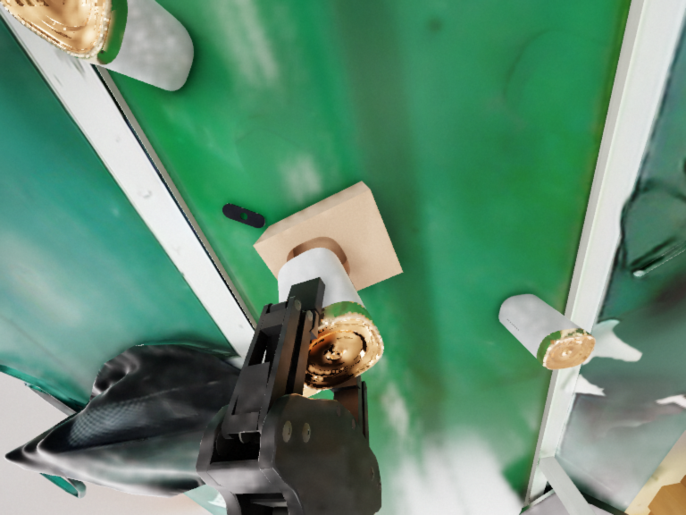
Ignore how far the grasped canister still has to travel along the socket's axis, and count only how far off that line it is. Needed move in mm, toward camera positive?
-3 mm
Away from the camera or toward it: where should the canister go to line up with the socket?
Away from it
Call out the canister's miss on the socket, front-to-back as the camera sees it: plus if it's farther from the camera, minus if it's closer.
-3 mm
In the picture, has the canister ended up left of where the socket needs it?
Yes
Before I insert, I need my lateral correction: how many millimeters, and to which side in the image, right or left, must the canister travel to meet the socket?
3 mm, right
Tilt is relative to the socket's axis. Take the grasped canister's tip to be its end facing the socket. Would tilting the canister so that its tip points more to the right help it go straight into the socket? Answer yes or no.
yes
